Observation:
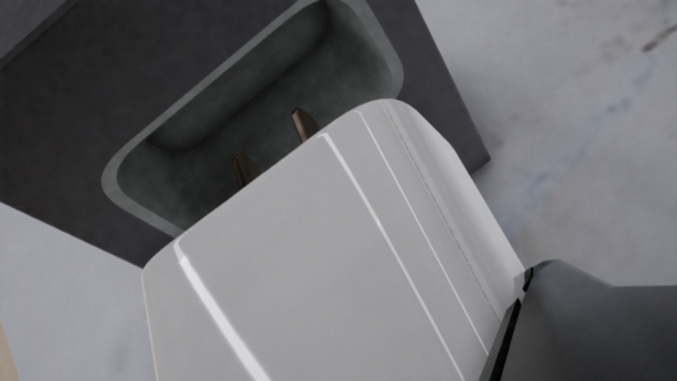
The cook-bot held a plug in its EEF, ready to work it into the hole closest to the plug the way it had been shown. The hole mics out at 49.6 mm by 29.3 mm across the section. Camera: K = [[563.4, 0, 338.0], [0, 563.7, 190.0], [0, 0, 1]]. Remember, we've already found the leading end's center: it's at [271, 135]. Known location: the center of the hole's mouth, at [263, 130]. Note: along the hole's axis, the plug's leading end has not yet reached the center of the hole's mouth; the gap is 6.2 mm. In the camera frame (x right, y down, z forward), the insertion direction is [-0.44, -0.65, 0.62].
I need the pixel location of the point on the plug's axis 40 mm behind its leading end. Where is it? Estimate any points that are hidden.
[352, 362]
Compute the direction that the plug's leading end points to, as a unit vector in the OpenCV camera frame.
[-0.32, -0.78, 0.54]
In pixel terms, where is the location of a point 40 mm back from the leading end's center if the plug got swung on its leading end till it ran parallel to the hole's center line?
[390, 329]
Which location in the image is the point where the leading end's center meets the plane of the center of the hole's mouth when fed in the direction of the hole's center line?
[258, 113]
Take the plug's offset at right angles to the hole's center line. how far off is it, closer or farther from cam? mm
closer, 4 mm
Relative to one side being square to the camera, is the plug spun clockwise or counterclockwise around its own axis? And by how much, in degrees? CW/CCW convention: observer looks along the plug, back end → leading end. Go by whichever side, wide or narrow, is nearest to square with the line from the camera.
counterclockwise, 27 degrees
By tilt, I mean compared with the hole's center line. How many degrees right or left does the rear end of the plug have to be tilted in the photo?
9° right.
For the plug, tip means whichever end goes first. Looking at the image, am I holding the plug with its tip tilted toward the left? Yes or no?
No
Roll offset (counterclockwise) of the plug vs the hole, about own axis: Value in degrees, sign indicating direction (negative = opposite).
+8
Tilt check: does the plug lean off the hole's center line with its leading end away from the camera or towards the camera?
towards
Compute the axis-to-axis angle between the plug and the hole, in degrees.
11 degrees
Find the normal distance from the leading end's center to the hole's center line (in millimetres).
4 mm
